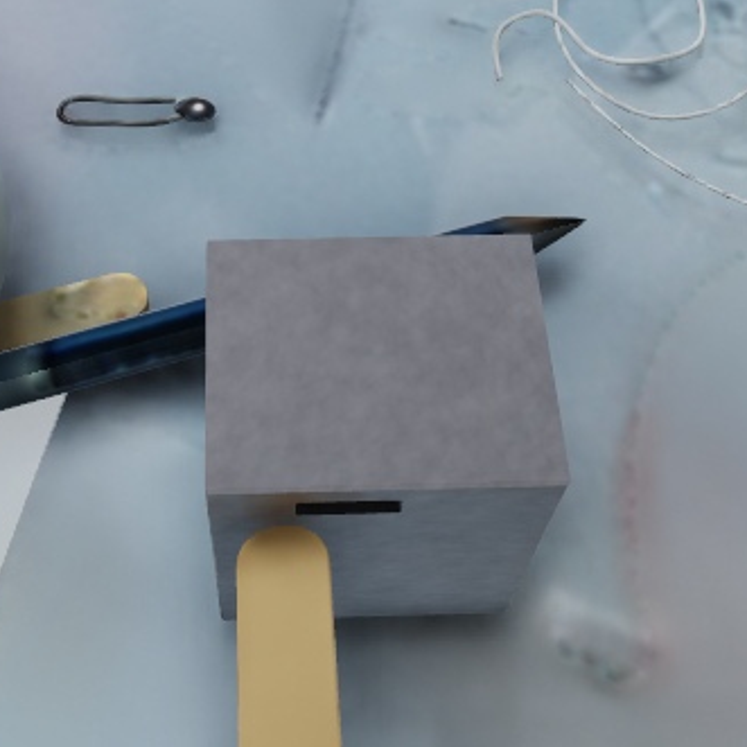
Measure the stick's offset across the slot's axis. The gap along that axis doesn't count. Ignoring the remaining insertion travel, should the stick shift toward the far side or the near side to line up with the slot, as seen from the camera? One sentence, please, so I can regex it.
It should shift toward the near side.

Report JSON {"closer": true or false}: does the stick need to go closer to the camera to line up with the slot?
{"closer": true}

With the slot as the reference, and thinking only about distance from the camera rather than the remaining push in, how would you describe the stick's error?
Further from the camera than the target

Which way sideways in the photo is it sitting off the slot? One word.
left

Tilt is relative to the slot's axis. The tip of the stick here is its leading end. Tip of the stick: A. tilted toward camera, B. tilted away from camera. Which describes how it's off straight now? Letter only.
B

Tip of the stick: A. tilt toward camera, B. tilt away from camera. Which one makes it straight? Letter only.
A

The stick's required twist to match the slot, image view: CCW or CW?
CW
